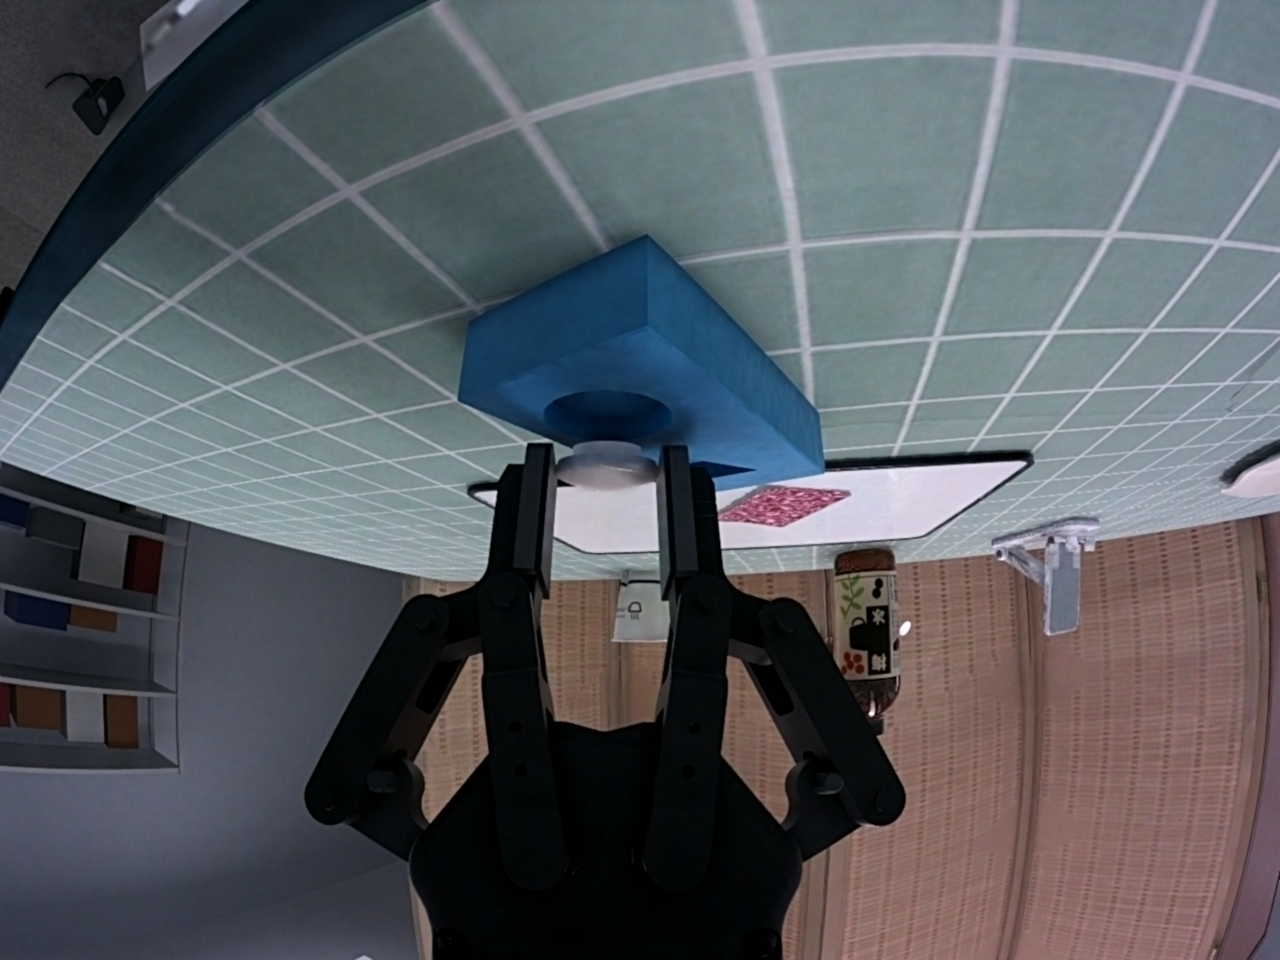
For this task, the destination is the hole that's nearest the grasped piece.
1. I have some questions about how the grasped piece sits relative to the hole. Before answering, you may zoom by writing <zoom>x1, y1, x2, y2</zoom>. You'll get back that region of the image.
<zoom>470, 270, 720, 520</zoom>
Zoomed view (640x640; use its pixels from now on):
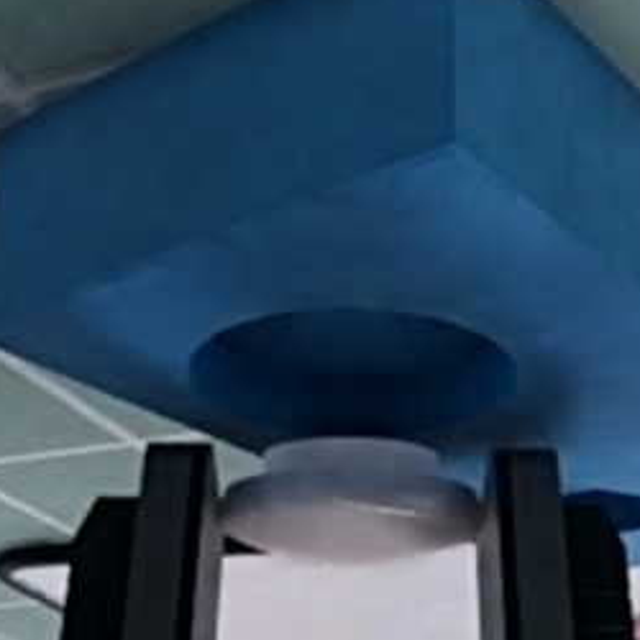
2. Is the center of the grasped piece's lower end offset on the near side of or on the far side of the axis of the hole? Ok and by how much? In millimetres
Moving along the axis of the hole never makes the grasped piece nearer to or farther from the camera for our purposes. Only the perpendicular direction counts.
far side, 16.6 mm
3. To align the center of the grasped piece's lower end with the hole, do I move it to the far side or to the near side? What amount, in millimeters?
near side, 16.6 mm
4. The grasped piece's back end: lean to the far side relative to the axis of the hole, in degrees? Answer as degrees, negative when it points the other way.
7
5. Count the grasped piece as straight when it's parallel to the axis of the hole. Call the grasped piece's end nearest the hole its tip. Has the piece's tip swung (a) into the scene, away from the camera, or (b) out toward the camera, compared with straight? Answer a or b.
b
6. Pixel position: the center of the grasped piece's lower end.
[351, 456]
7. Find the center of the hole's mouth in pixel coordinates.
[352, 379]
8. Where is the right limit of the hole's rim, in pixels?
[517, 383]
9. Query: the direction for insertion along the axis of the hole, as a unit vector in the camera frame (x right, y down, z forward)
[0.00, -0.96, 0.28]
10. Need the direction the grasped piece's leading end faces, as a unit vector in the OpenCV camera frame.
[0.00, -0.99, 0.15]
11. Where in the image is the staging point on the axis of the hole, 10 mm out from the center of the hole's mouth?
[350, 474]
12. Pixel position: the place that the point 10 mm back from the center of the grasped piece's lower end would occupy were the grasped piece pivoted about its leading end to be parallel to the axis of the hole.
[349, 544]
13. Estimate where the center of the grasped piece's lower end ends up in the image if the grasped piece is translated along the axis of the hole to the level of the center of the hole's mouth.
[351, 436]
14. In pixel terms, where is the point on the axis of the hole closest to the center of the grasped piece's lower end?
[352, 401]
